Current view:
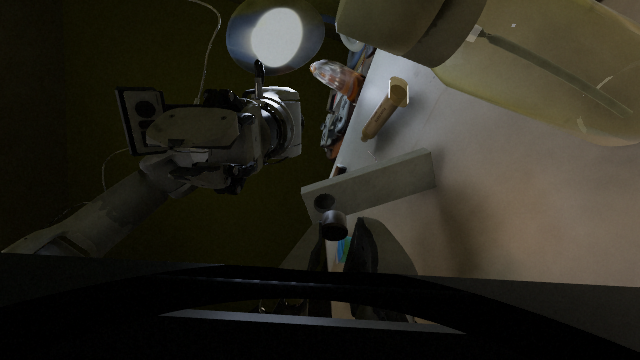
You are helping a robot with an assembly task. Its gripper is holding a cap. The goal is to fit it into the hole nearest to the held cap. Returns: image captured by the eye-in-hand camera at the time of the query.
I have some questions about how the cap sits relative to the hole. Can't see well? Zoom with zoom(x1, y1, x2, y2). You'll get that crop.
zoom(290, 180, 390, 280)
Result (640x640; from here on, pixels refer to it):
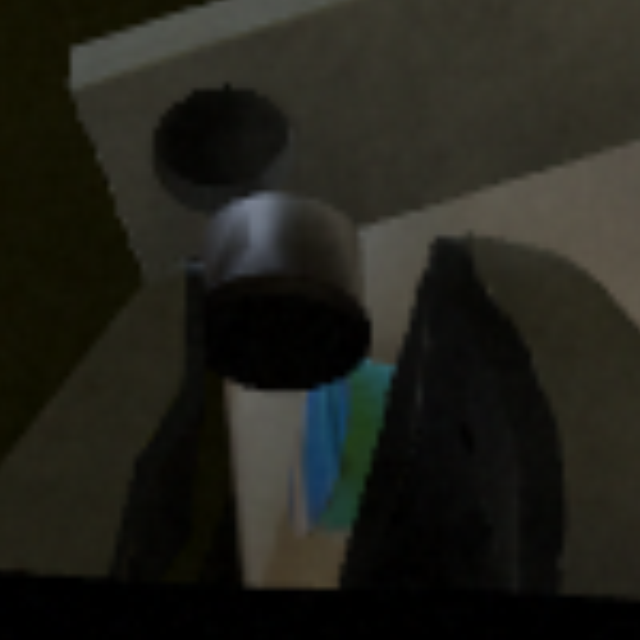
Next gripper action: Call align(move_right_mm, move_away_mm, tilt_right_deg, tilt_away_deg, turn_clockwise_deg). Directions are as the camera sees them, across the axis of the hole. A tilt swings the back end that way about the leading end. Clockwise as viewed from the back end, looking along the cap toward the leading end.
align(-4.1, 4.0, 10, -21, 0)
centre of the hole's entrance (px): [224, 151]
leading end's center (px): [282, 244]
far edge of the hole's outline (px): [235, 214]
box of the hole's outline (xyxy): [152, 86, 295, 215]
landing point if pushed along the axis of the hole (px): [255, 113]
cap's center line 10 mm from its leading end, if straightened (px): [293, 303]
